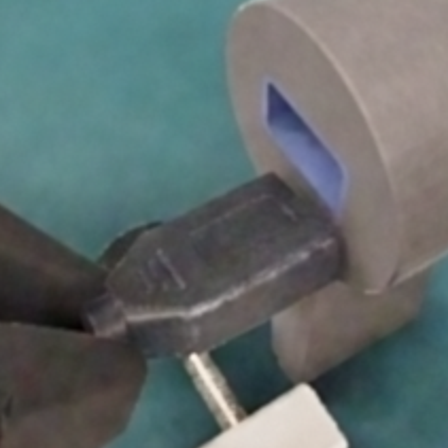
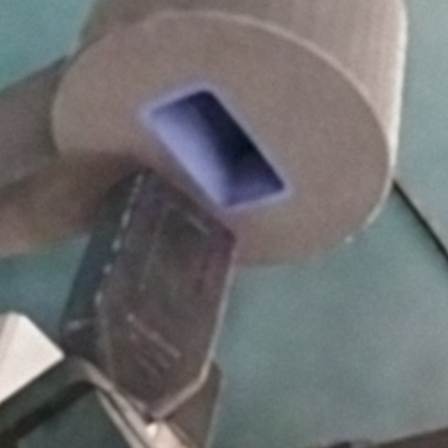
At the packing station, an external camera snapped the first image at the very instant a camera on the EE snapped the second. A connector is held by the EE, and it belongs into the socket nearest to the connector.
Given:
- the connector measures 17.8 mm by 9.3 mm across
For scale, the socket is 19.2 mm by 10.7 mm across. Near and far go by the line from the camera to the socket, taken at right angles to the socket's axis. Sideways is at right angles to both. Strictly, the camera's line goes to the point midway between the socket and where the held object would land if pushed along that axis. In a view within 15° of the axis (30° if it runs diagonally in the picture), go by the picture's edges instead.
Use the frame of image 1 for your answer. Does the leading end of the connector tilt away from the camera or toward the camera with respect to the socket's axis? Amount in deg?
toward, 1°
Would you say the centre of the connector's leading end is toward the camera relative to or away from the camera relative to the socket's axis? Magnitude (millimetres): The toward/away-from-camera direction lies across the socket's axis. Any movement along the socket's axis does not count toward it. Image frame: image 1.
away, 5.9 mm
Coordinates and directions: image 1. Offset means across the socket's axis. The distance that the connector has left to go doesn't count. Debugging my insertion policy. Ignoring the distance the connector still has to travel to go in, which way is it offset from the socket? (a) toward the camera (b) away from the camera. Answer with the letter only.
b
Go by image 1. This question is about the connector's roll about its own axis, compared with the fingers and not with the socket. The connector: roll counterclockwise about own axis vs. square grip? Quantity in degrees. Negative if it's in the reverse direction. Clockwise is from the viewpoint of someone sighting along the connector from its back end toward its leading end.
+7
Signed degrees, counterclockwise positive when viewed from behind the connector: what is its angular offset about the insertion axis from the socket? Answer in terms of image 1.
+13
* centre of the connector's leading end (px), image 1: (306, 222)
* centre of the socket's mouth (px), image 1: (302, 145)
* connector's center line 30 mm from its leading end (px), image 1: (122, 318)
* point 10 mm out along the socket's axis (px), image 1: (243, 173)
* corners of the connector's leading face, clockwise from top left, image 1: (272, 165), (339, 234), (343, 283), (278, 211)
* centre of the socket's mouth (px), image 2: (216, 151)
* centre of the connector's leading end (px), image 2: (173, 212)
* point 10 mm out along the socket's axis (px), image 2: (201, 209)
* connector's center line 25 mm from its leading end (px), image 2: (124, 371)
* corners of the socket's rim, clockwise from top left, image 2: (140, 113), (209, 86), (290, 189), (222, 211)
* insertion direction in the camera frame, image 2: [0.22, -0.58, 0.79]
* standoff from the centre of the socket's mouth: 2.2 mm
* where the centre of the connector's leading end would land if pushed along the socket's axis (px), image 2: (176, 200)
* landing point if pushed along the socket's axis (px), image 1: (319, 215)
